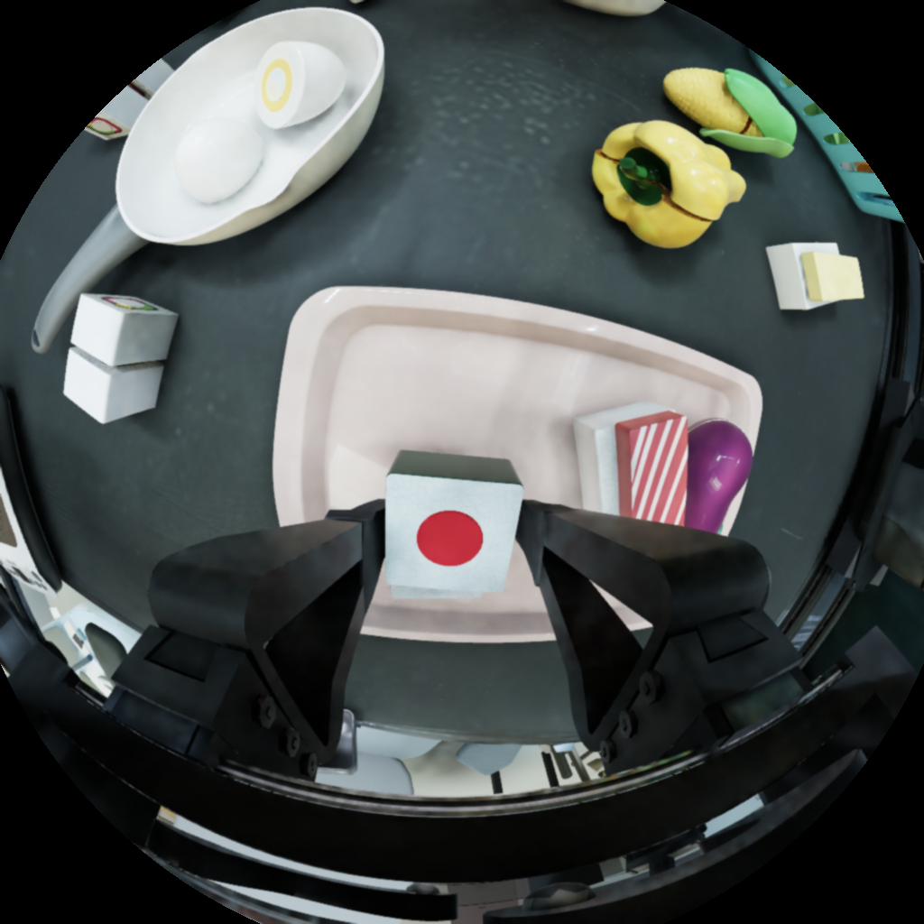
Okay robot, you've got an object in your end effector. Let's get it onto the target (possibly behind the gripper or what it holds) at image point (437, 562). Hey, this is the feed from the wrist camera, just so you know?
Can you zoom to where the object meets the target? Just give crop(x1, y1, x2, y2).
crop(230, 280, 620, 670)
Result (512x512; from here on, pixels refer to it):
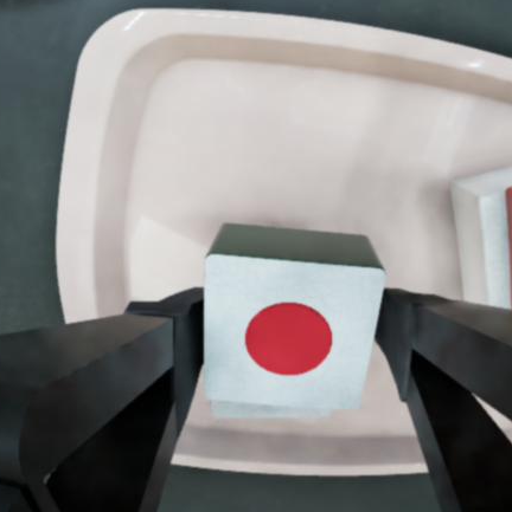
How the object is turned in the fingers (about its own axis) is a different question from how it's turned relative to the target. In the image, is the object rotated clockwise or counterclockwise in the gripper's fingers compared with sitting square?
clockwise
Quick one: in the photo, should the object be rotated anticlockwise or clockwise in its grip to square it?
It should be rotated anticlockwise in its grip.
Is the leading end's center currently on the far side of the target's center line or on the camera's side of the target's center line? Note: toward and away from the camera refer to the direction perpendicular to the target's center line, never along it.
Camera's side
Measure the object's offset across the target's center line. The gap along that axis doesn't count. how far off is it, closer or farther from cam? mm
closer, 24.3 mm
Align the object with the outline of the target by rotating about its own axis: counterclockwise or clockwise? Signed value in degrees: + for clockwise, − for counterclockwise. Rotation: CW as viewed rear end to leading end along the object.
-4
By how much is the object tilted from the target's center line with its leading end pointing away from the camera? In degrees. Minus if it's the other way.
-1
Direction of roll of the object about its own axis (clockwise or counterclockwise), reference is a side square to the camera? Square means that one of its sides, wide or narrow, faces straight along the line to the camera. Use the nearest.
Clockwise
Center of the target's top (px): (271, 370)
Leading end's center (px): (288, 296)
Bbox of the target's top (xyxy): [202, 311, 341, 418]
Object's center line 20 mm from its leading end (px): (288, 338)
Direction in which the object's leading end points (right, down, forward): [-0.03, -0.33, 0.94]
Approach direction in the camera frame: [-0.08, -0.31, 0.95]
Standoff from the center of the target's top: 2.8 mm
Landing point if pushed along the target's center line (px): (288, 291)
